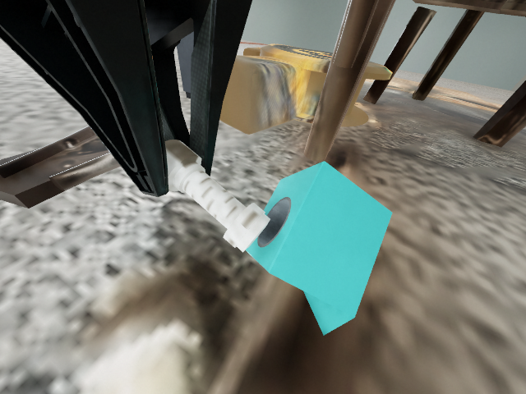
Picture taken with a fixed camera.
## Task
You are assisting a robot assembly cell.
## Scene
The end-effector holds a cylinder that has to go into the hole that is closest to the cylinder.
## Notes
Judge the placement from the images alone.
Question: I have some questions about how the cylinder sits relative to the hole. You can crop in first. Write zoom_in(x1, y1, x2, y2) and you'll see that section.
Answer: zoom_in(80, 60, 350, 330)
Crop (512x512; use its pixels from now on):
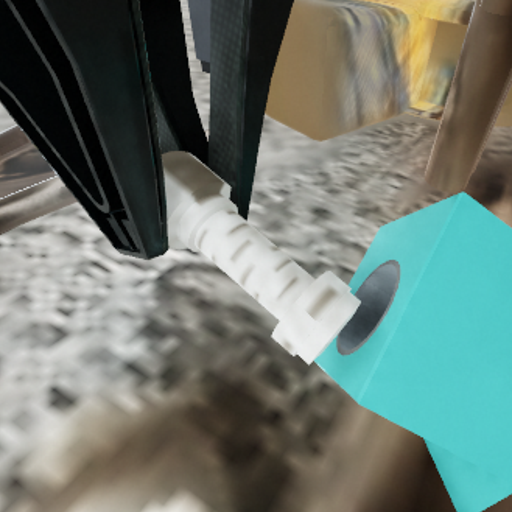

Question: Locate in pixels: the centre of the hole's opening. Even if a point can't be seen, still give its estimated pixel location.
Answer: [366, 305]

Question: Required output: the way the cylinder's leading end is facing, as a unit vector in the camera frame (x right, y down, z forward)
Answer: [0.77, 0.63, -0.12]

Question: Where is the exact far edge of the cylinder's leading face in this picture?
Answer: [337, 334]

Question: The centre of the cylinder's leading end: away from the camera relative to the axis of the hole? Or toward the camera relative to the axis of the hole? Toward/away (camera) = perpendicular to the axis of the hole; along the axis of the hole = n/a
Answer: toward

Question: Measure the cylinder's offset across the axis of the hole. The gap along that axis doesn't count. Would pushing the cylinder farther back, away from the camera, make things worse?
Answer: No

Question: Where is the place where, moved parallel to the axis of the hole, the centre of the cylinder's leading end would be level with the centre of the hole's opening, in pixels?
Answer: [356, 345]

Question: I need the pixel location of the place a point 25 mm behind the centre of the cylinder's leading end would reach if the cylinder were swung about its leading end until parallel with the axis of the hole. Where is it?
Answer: [231, 273]

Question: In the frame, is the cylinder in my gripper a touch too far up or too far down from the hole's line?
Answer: down

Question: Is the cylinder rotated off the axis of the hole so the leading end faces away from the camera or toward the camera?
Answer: toward

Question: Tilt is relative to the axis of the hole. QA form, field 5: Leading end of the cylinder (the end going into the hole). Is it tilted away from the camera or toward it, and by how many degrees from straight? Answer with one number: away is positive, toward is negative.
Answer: -19°

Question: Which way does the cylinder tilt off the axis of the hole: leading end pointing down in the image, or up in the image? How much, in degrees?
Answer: 10° down

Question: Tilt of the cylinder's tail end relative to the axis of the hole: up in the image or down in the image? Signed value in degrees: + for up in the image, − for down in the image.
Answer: 10

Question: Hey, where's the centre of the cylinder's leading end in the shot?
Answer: [337, 334]

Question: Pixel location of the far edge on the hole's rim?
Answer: [352, 300]
